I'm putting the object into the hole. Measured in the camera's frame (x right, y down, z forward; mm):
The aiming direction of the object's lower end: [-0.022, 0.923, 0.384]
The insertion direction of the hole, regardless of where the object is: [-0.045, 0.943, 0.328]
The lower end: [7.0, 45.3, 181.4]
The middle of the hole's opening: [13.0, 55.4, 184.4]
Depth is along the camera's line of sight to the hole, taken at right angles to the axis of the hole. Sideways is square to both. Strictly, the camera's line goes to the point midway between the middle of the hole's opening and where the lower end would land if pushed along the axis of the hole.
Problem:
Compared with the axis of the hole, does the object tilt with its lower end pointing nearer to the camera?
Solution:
No
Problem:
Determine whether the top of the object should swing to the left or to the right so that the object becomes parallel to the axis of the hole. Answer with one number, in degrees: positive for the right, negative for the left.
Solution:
1
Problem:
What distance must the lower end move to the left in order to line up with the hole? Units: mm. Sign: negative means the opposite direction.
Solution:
-6
